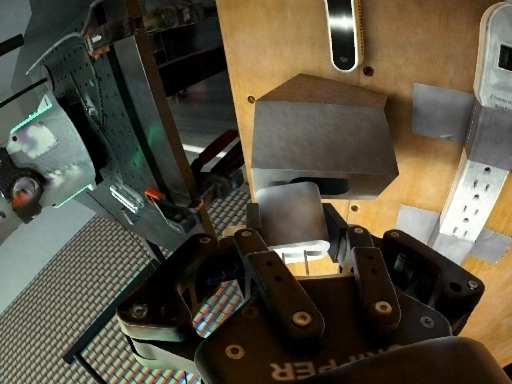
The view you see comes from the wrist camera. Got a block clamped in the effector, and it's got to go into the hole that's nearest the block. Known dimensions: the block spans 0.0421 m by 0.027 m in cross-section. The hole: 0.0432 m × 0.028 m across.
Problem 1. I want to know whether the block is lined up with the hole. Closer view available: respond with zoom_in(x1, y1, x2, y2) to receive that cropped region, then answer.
zoom_in(160, 90, 400, 330)
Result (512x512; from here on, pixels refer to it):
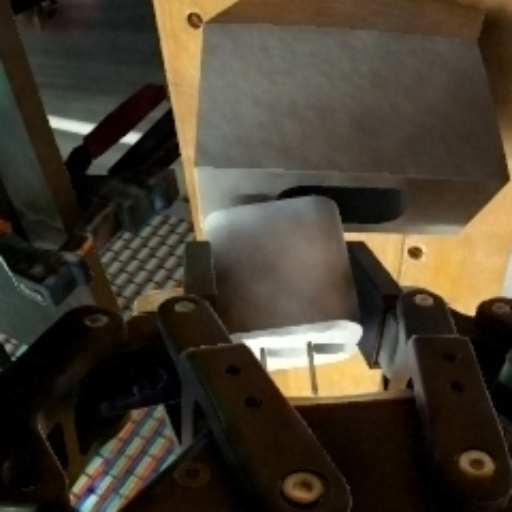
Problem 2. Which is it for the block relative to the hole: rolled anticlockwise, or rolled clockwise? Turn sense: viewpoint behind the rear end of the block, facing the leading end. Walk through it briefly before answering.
Across its leading end, its midline runs from [206, 237] to [338, 219]
Matched to the hole, that would run from [204, 231] to [337, 225]
So it's rolled about 10° anticlockwise
So: Anticlockwise
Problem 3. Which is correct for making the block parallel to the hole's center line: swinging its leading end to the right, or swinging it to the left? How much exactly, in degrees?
7 degrees right
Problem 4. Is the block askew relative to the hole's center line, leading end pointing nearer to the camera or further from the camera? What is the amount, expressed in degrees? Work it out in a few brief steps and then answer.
If it were straight, the block would be seen about 68° from end-on
It's seen about 53° from end-on
Its rear end leans 68 - 53 = 15° nearer to the camera, so its leading end points further from the camera
So: 15 degrees further
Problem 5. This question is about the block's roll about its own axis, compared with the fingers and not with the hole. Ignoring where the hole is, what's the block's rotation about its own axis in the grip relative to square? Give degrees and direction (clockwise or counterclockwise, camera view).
14° counterclockwise
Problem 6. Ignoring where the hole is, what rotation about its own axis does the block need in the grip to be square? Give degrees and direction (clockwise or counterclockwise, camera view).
14° clockwise
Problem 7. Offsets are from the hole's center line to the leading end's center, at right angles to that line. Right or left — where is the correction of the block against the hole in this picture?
Right
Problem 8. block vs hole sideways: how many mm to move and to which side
22.5 mm, right
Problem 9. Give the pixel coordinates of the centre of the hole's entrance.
[342, 206]
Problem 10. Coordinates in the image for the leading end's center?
[272, 228]
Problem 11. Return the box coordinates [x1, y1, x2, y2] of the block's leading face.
[203, 195, 338, 258]
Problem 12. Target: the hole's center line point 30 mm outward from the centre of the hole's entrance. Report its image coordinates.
[346, 298]
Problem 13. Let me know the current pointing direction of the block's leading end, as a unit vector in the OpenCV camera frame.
[-0.03, -0.78, 0.62]
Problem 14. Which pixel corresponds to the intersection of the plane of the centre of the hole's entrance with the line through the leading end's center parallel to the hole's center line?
[272, 207]
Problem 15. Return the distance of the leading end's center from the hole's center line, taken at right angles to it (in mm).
22.5
